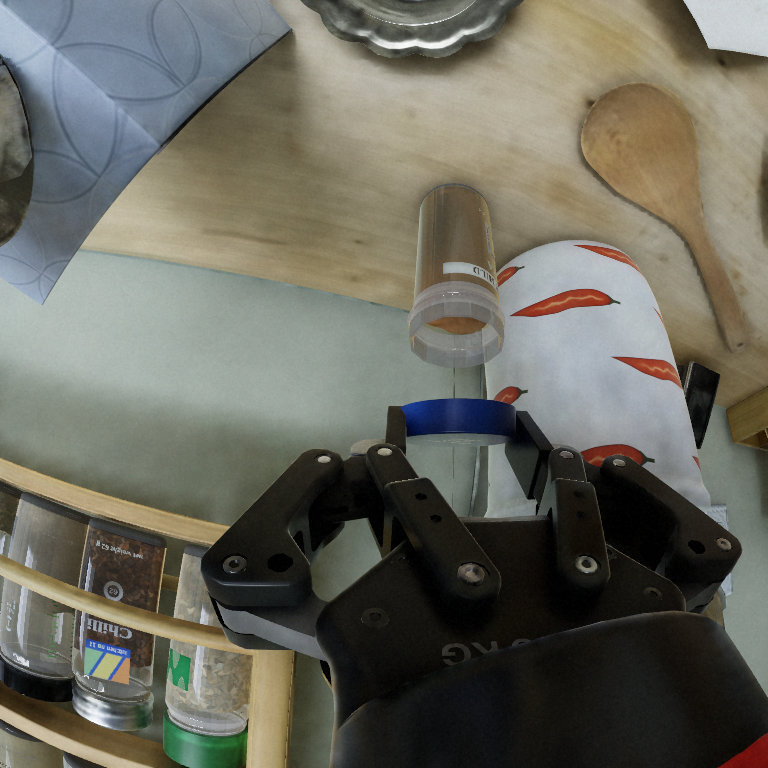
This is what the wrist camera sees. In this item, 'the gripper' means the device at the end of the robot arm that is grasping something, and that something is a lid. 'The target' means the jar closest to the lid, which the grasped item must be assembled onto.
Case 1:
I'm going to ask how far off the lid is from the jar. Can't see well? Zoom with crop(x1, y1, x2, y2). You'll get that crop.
crop(350, 270, 540, 460)
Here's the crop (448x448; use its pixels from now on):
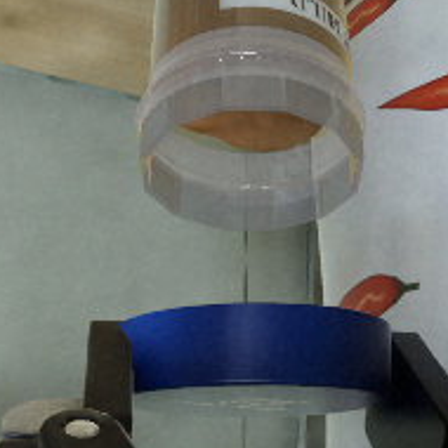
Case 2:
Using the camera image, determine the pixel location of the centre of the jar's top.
(251, 174)
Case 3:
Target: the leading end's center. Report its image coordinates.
(252, 332)
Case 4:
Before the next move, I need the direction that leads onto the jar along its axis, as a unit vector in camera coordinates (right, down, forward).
[0.09, -0.88, 0.46]
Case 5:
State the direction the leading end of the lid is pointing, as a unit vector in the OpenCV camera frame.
[0.03, -0.97, 0.26]
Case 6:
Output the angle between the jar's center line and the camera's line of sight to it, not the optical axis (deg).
56.1
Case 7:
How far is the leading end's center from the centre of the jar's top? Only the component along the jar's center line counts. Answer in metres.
0.0326 m
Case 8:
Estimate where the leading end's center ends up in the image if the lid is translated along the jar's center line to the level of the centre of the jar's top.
(252, 181)
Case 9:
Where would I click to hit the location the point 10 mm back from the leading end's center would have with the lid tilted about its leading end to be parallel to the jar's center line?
(252, 384)
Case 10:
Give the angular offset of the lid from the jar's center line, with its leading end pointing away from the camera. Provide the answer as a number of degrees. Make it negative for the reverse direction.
-13.1
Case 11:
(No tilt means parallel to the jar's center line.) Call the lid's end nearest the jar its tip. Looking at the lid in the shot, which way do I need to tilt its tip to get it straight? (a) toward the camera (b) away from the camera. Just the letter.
b
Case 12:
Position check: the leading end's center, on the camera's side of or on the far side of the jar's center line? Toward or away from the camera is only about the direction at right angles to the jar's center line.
Far side
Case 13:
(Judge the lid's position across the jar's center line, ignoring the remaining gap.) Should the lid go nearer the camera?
Yes
